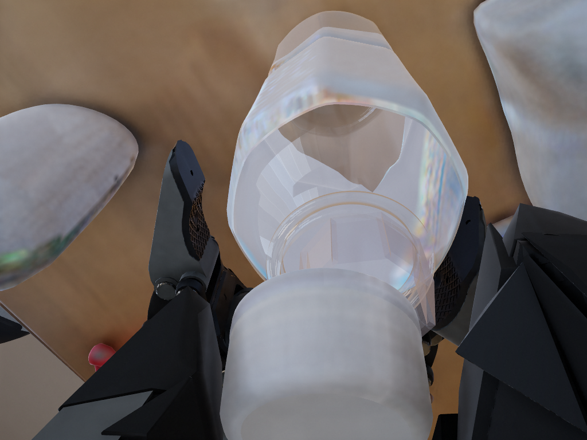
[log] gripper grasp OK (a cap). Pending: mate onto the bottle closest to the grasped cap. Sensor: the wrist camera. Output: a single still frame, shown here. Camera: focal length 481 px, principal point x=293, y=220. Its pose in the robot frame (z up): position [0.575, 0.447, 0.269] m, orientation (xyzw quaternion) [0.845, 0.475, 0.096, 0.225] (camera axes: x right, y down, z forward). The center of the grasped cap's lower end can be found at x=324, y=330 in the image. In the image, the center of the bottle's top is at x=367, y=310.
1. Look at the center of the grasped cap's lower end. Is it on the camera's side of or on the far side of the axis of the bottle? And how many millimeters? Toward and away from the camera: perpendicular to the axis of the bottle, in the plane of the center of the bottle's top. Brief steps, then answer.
Leading end at x=324, y=330, bottle at x=367, y=310
Gap along the axis ≈ 5.7 mm
Pushed straight on, it lands at x=324, y=308
Its miss has a component of 4.0 px towards the camera
Scale that way ≈ 4.62 px/mm
Offset = 4.0 / 4.62 = 0.9 mm
Final answer: 0.9 mm to the camera's side
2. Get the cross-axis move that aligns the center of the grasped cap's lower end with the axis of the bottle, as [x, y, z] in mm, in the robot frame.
[4.0, 6.2, 0.0]
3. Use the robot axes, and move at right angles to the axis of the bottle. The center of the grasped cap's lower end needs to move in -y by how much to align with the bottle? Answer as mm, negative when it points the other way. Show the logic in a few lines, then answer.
Move right ≈ 7.3 mm, along [0.44, 0.90, 0.00]
Move away from the camera ≈ 0.9 mm, along [0.90, -0.44, 0.00]
y: 7.3 × 0.9 + 0.9 × -0.44 = 6.2 mm
Final answer: -6.2
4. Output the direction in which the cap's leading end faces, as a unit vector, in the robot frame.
[-0.18, 0.11, -0.98]
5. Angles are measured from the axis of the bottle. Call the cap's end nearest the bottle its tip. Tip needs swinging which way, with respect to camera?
Away from the camera.
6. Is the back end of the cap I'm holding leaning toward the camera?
No.
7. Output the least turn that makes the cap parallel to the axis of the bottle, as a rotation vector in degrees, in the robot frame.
[-6, -11, 0]
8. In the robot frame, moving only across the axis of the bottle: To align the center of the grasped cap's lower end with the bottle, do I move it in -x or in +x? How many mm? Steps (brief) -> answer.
Move right ≈ 7.3 mm, along [0.44, 0.90, 0.00]
Move away from the camera ≈ 0.9 mm, along [0.90, -0.44, 0.00]
x: 7.3 × 0.44 + 0.9 × 0.9 = 4.0 mm
Final answer: 4.0 mm +x
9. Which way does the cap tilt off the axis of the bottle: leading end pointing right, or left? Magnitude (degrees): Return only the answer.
1° right
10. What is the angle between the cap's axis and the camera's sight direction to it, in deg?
53
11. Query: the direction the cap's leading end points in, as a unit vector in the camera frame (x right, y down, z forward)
[0.04, -0.65, 0.76]
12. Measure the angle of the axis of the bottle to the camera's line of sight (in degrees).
39
